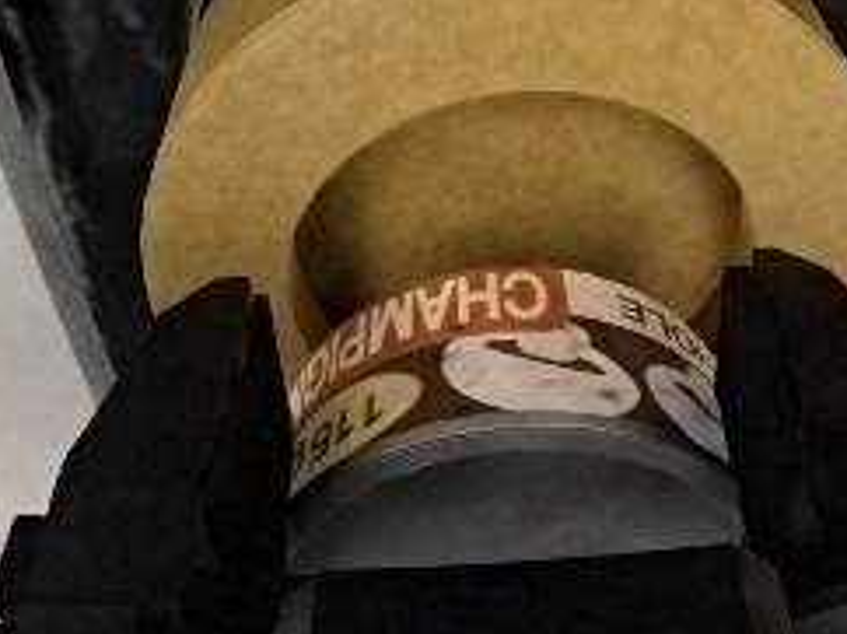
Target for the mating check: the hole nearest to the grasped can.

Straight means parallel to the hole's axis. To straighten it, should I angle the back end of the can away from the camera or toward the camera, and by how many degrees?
Away from the camera, 7 degrees
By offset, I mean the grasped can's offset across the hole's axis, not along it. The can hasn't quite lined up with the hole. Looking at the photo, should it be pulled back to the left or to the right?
It should be pulled back to the right.
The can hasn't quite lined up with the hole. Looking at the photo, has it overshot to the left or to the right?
It has overshot to the left.
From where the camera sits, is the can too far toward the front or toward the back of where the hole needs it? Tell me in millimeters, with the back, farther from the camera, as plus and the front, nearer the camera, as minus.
+19.5 mm
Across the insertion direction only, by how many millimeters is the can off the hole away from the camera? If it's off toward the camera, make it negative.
+19.5 mm
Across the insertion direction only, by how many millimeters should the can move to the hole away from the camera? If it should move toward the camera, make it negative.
-19.5 mm
